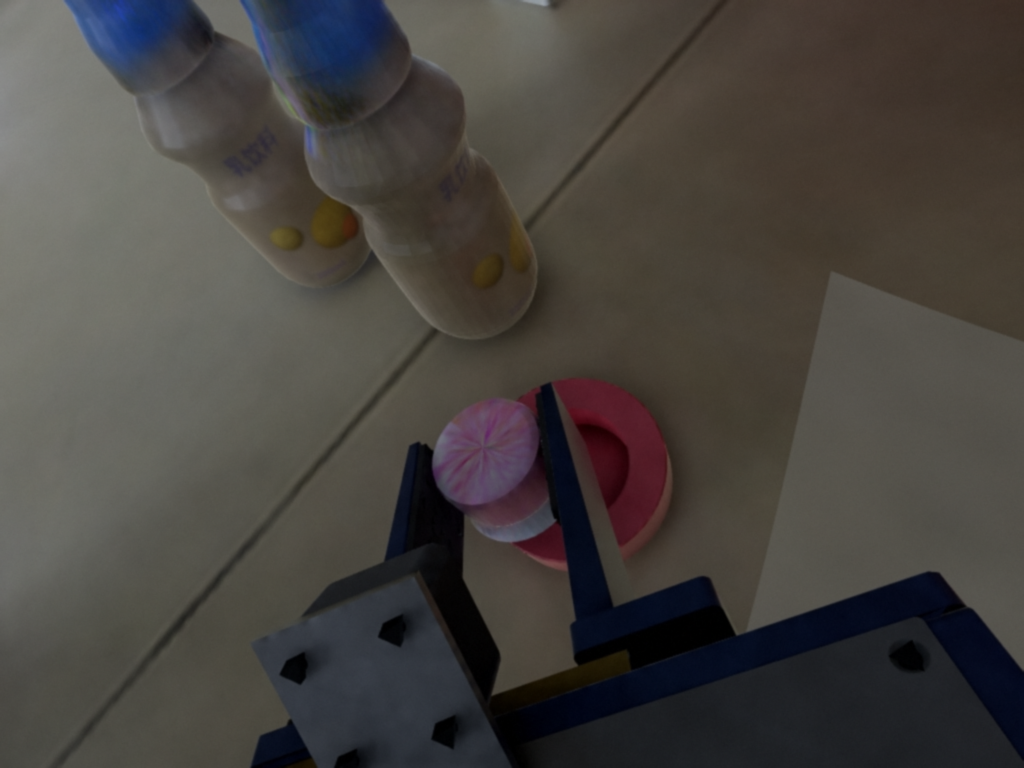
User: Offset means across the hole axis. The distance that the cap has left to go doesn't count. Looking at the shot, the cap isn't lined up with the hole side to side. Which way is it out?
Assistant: Left
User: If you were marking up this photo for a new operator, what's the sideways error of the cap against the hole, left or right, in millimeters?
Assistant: Left, 12.8 mm
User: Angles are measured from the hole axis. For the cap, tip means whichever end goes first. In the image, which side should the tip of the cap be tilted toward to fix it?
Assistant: Left
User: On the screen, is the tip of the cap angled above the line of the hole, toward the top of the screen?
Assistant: No
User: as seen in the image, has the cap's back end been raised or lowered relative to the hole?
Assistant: it's been raised.
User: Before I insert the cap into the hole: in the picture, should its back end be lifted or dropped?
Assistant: Dropped
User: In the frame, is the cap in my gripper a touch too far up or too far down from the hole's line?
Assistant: down
